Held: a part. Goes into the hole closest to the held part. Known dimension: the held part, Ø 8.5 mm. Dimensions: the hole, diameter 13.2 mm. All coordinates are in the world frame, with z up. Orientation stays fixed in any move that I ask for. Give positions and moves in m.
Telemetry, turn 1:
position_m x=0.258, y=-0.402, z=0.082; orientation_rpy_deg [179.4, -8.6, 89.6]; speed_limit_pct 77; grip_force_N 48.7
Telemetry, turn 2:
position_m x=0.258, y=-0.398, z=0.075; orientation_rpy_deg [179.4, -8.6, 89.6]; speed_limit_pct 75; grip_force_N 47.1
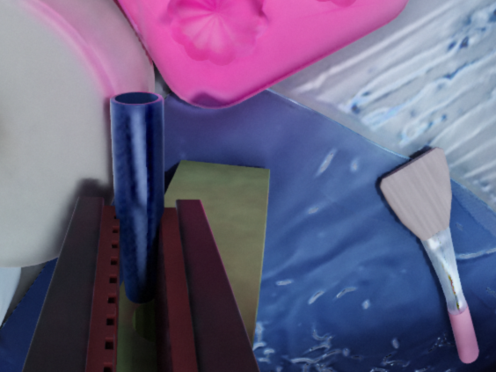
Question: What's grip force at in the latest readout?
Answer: 47.1 N
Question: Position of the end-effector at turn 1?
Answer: x=0.258, y=-0.402, z=0.082
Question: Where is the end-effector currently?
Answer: x=0.258, y=-0.398, z=0.075
